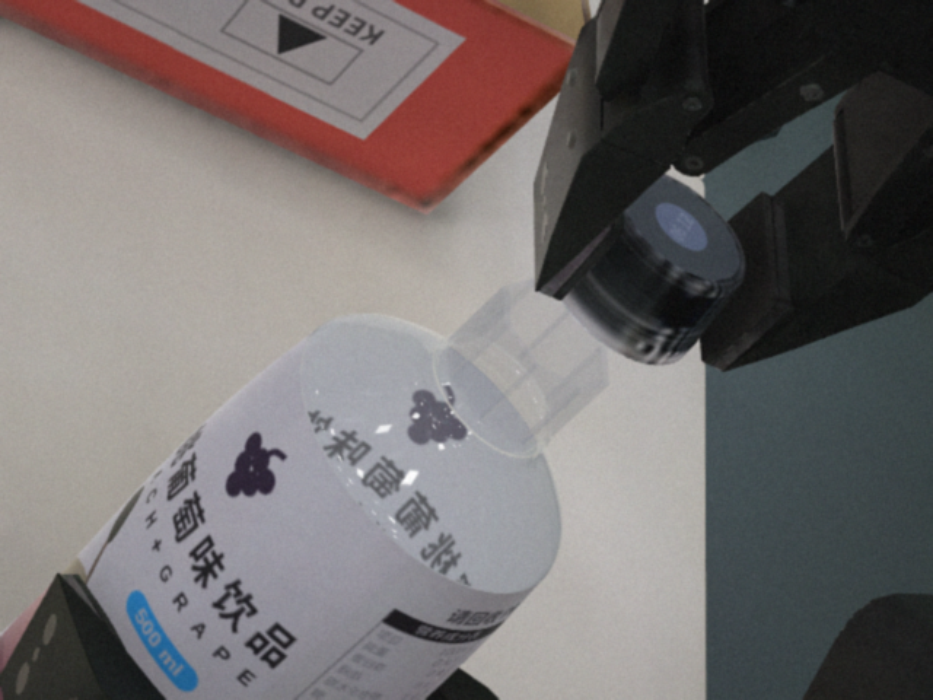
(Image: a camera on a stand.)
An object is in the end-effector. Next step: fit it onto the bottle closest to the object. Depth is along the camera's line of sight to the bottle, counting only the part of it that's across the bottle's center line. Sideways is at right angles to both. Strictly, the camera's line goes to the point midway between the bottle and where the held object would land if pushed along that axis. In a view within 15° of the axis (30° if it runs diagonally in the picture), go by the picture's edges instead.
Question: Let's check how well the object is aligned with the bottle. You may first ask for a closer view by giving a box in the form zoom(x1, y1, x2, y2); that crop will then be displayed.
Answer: zoom(420, 130, 770, 480)
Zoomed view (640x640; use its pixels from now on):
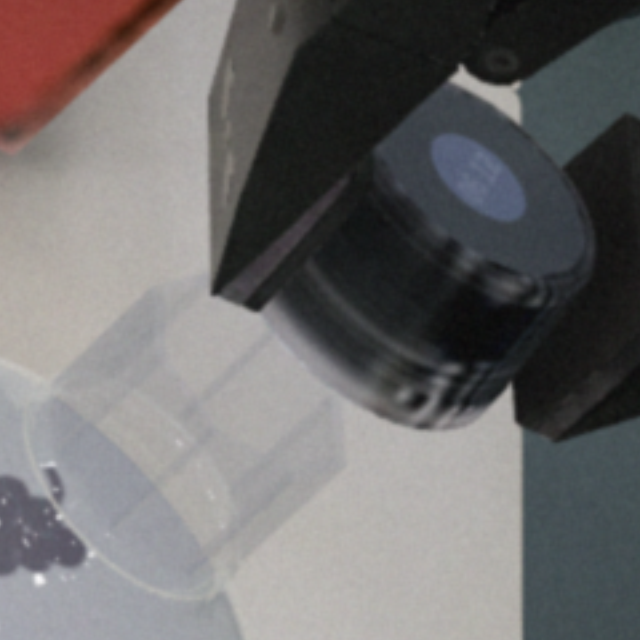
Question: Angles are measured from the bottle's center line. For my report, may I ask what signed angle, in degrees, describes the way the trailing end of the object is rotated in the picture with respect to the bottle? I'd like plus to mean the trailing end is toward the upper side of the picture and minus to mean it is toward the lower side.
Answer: +5.3°
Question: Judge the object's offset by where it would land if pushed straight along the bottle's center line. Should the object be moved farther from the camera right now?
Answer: No
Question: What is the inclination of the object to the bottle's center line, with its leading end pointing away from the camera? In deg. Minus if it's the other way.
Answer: 1.2
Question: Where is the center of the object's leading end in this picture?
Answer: (362, 311)
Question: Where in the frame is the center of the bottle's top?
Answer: (251, 374)
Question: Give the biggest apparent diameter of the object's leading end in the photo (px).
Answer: 317 px
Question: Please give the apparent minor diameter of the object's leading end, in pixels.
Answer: 160 px
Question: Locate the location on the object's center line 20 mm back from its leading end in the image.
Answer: (478, 179)
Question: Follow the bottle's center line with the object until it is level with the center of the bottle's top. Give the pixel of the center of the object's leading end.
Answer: (301, 367)
